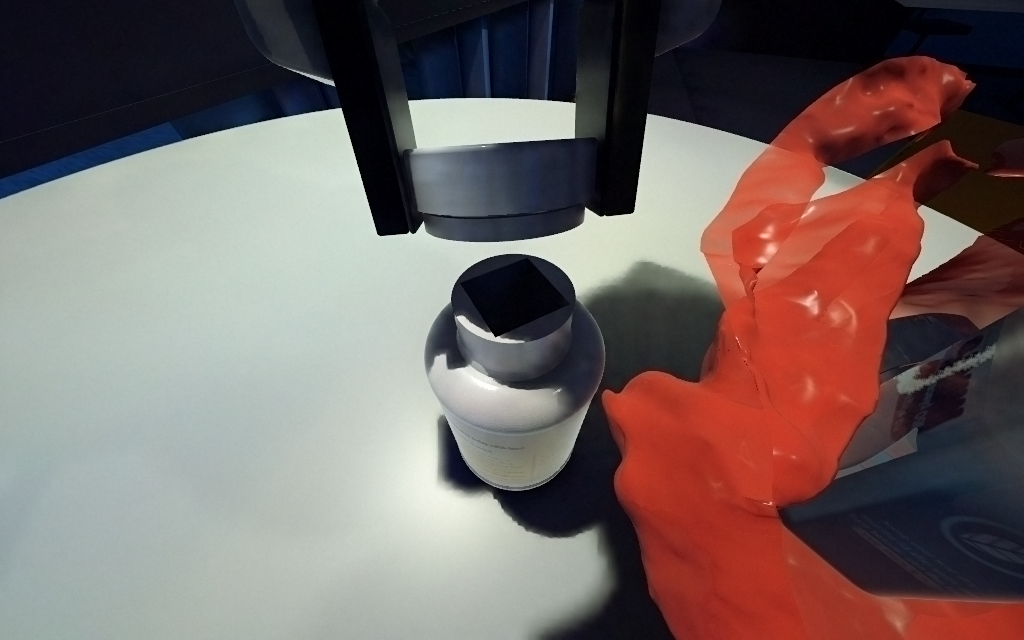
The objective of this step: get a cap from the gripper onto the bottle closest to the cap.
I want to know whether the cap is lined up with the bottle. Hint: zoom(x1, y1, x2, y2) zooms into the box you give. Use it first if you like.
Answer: zoom(330, 100, 670, 440)
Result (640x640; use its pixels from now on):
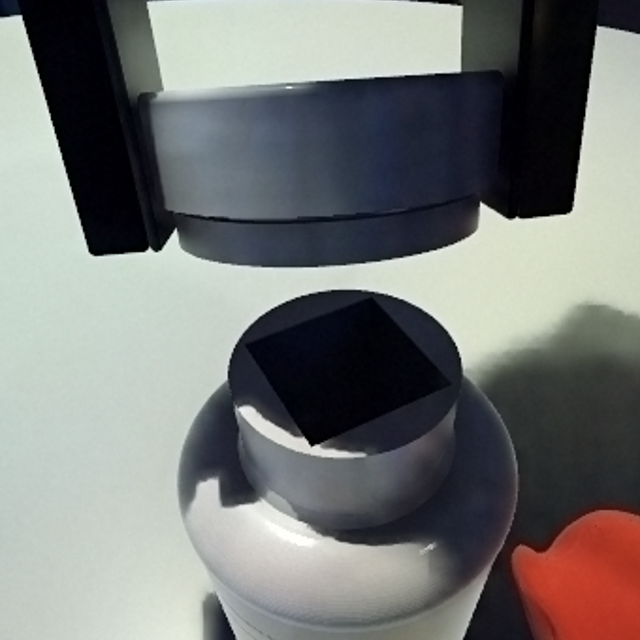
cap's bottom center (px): (328, 226)
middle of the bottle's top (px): (344, 363)
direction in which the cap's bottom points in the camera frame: [0.06, 0.87, 0.49]
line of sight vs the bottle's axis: 45 degrees
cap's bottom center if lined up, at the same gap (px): (342, 263)
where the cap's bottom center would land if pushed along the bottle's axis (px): (332, 326)
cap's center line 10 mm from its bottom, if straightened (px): (325, 146)
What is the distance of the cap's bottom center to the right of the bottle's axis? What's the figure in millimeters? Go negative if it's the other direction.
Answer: -2
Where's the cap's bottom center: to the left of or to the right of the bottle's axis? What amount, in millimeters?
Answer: 2 mm left
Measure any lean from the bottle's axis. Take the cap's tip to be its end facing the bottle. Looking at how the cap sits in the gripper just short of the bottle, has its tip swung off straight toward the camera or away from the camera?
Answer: Its tip has swung 21° toward the camera.
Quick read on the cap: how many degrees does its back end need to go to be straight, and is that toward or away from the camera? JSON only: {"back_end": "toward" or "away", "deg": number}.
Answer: {"back_end": "toward", "deg": 21}
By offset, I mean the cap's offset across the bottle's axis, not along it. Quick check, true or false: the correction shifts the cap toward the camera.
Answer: True
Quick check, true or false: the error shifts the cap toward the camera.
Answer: False
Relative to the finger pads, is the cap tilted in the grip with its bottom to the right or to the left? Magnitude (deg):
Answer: 1 degree left
